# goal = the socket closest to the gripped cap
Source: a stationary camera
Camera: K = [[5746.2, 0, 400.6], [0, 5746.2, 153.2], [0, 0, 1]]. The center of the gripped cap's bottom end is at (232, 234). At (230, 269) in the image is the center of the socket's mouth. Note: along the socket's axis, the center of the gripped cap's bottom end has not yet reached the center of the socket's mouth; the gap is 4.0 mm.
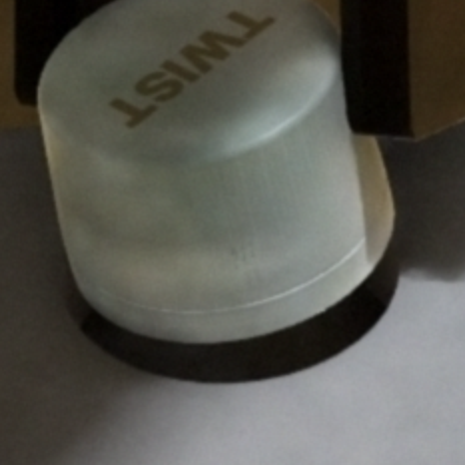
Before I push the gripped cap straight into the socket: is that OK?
Not yet. Swing the gripped cap's top 7° to the right, pivoting on its lower end. Move the gripped cap 0.7 mm toward the viewer. Then push it straight in.
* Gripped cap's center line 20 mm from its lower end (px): (194, 77)
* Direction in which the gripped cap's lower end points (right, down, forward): [0.16, 0.76, 0.63]
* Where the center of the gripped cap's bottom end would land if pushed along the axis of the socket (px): (234, 264)
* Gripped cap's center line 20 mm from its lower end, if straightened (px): (221, 78)
